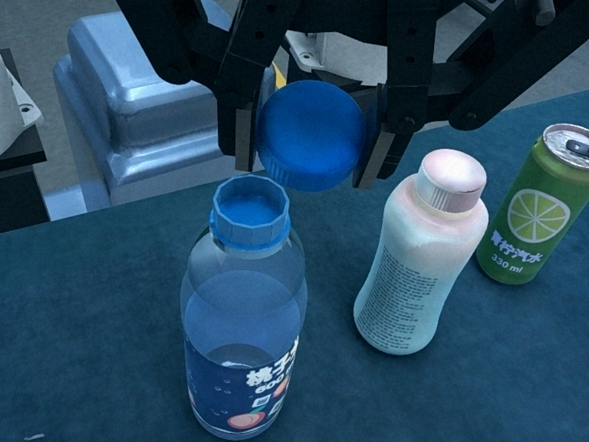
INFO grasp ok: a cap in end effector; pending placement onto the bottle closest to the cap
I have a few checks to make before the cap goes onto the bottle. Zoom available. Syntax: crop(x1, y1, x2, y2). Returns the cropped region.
crop(160, 50, 410, 300)
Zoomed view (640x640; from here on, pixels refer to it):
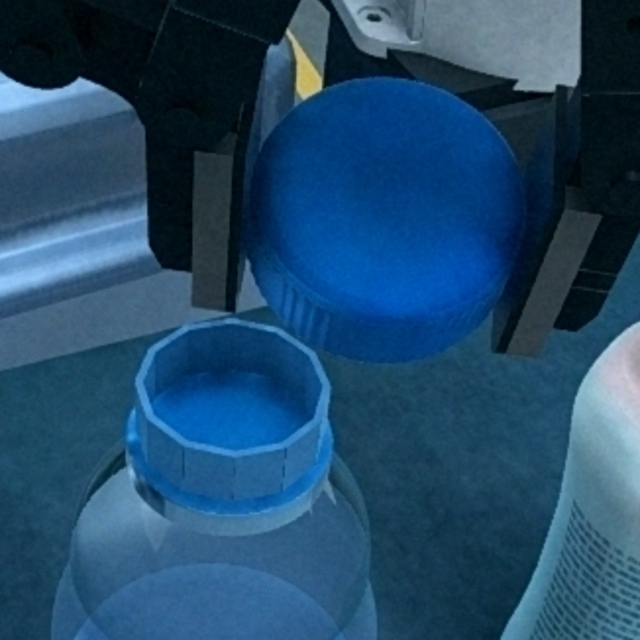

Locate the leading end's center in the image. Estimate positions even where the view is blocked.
(378, 241)

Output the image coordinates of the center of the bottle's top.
(233, 384)

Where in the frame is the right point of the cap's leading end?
(510, 257)

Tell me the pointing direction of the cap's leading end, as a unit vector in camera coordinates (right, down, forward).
[-0.09, 0.33, 0.94]

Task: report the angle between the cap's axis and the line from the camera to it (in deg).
28°

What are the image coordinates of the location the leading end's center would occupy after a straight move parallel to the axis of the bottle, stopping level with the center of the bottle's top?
(348, 432)

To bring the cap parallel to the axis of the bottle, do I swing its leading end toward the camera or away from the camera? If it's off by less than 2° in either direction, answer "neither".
toward

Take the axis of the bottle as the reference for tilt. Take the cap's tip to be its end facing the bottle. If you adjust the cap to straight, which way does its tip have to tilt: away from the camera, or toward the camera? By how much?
Toward the camera, 24 degrees

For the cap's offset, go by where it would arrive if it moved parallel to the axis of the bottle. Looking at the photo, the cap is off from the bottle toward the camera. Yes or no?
Yes

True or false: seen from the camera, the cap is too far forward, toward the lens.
True
